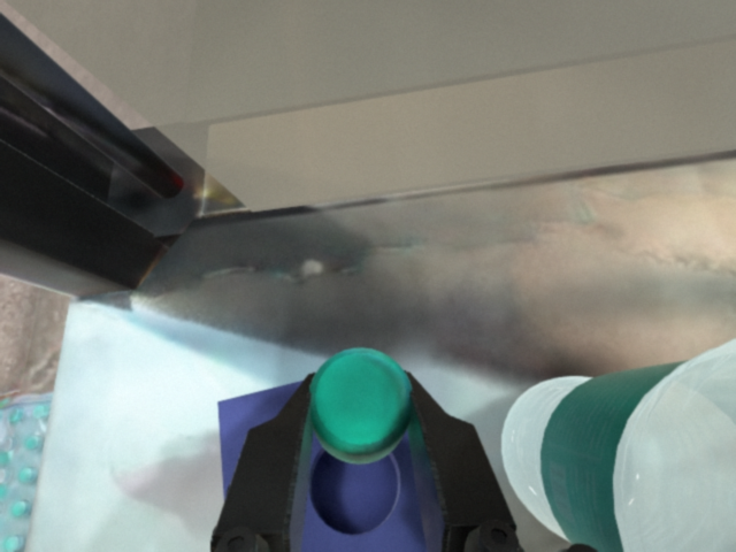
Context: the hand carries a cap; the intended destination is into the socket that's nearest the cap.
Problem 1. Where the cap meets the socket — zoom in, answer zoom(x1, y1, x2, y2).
zoom(220, 202, 570, 552)
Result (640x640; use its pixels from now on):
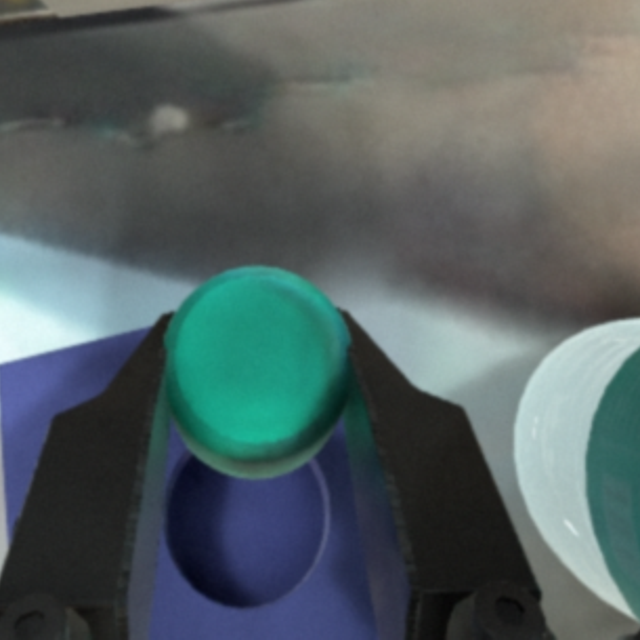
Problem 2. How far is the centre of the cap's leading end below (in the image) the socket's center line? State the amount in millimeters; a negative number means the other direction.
-18
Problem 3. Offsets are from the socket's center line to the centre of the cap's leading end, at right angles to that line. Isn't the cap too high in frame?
Yes
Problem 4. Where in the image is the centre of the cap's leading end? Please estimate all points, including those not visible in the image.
[255, 382]
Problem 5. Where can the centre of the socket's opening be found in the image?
[246, 508]
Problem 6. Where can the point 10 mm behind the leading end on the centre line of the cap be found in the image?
[257, 367]
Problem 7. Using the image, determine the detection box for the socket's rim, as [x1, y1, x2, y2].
[162, 420, 329, 608]
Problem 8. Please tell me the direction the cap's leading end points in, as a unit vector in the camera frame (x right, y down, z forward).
[-0.04, 0.54, 0.84]
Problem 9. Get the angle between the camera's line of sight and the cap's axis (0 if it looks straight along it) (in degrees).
13.7°
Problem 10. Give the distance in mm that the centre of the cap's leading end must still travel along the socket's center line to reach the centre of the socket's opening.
Hard to tell from nearly end-on: roughly 9 to 26 mm. A side view would settle it.
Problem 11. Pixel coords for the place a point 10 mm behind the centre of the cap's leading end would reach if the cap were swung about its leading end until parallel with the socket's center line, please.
[256, 367]
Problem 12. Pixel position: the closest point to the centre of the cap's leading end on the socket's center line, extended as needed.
[246, 495]
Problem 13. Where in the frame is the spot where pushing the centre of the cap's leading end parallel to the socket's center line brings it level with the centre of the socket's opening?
[254, 410]
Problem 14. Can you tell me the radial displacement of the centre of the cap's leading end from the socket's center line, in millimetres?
18 mm
